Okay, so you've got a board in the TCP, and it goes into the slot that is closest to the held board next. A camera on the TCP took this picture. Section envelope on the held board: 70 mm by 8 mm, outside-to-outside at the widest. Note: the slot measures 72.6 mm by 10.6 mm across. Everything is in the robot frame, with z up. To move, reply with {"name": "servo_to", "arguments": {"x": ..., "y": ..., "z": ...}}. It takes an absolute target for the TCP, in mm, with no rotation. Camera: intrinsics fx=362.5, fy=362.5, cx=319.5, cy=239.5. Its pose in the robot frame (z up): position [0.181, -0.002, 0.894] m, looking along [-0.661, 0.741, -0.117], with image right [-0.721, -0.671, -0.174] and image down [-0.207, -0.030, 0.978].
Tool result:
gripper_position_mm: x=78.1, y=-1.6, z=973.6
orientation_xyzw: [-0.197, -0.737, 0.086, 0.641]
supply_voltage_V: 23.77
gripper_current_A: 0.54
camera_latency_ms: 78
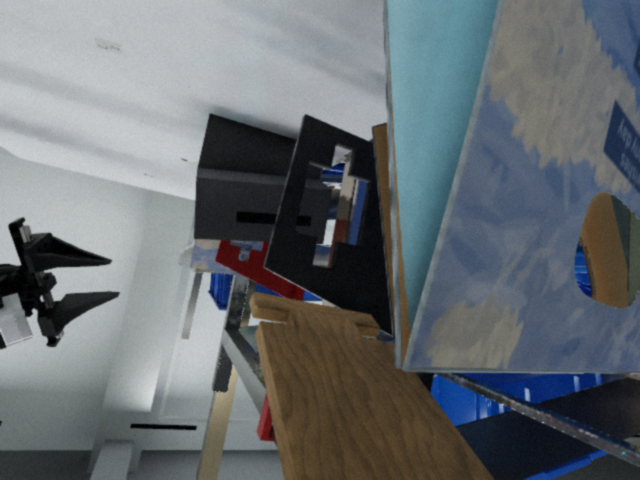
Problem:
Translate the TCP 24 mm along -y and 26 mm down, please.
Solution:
{"name": "servo_to", "arguments": {"x": 78.1, "y": -25.6, "z": 947.6}}
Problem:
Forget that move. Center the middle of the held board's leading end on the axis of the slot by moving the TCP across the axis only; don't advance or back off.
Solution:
{"name": "servo_to", "arguments": {"x": 68.9, "y": -3.1, "z": 977.4}}
